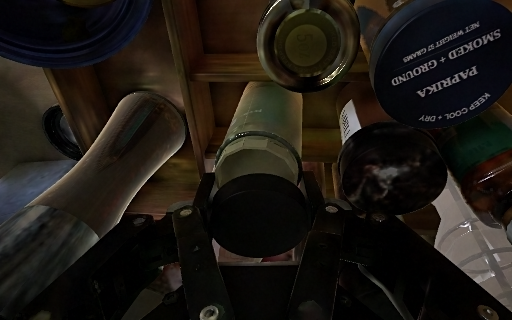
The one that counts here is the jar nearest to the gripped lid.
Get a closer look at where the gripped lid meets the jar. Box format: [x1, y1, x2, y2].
[180, 90, 360, 270]
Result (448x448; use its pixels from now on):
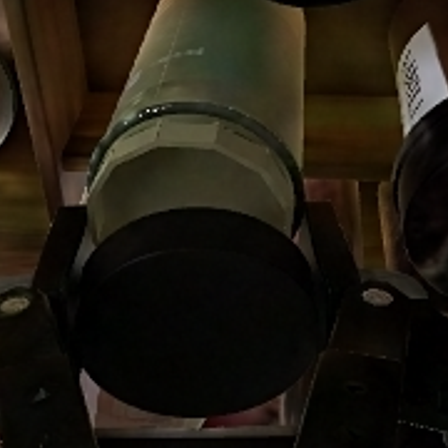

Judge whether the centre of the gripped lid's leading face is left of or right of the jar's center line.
Right

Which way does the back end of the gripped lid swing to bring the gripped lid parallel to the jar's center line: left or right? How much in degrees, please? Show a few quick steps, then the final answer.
Leading end at [196, 299]
10 mm back along its center line: [196, 335]
If it were straight, that would be at [190, 334]
The difference has a component of 6.9 px right
At about 4.99 px/mm, that's 6.9 / 4.99 = 1.4 mm
Its back end leans asin(1.4 / 10) = 8° that way, so its leading end points left
Final answer: Left, 8 degrees

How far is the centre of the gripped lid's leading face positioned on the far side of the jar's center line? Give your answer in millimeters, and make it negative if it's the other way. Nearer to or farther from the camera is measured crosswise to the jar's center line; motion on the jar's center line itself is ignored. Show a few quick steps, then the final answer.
Leading end at [196, 299], jar at [188, 227]
Gap along the axis ≈ 7.8 mm
Pushed straight on, it lands at [200, 274]
Its miss has a component of 43.9 px farther from the camera
Scale that way ≈ 3.51 px/mm
Offset = 43.9 / 3.51 = 12.5 mm
Final answer: 12.5
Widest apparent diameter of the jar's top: 206 px
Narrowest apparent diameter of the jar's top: 158 px
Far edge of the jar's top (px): [175, 300]
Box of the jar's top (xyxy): [88, 140, 293, 302]
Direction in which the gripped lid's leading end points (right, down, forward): [-0.01, -0.59, 0.81]
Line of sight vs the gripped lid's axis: 45 degrees
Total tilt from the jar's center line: 8 degrees
